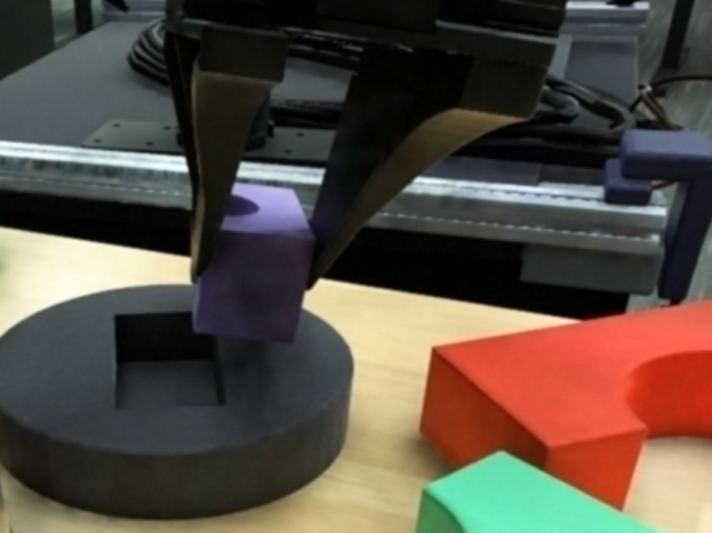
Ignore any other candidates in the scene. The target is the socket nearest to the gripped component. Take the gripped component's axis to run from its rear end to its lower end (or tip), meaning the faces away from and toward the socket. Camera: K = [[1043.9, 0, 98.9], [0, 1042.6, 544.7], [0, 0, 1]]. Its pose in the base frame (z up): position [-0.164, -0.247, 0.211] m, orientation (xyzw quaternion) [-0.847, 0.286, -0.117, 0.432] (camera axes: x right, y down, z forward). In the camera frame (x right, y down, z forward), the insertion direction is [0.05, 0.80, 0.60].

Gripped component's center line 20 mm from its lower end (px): [247, 253]
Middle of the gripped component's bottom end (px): [237, 304]

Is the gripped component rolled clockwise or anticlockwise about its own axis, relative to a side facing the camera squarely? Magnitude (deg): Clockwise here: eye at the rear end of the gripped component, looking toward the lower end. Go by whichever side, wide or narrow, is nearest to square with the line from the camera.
7° anticlockwise

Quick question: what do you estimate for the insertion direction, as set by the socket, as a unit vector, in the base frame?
[0.00, 0.00, -1.00]
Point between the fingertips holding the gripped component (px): [253, 281]

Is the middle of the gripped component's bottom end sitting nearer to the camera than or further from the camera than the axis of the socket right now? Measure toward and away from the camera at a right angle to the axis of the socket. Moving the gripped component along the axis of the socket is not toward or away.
Further

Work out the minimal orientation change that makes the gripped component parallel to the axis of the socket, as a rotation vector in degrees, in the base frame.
[-1, -10, 0]
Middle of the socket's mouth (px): [165, 356]
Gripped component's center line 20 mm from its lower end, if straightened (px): [239, 254]

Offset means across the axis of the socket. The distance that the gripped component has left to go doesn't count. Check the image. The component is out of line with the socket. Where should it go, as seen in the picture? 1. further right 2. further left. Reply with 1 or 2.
2

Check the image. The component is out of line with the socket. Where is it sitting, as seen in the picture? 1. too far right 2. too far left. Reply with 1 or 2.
1

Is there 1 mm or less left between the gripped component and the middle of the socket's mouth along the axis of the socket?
No
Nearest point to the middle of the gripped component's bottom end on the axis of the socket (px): [165, 320]
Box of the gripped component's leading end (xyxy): [189, 270, 294, 345]

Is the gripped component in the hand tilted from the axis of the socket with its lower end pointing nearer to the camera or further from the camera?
Nearer

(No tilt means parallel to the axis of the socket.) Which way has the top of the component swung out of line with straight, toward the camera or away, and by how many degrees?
Away from the camera, 6°

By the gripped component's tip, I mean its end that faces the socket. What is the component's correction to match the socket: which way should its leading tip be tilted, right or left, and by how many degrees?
Right, 8 degrees

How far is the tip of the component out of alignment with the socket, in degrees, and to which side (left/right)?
8 degrees, left
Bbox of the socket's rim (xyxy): [111, 310, 227, 409]

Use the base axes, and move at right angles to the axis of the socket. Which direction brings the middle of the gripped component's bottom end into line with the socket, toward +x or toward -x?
-x
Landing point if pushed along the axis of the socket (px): [236, 339]
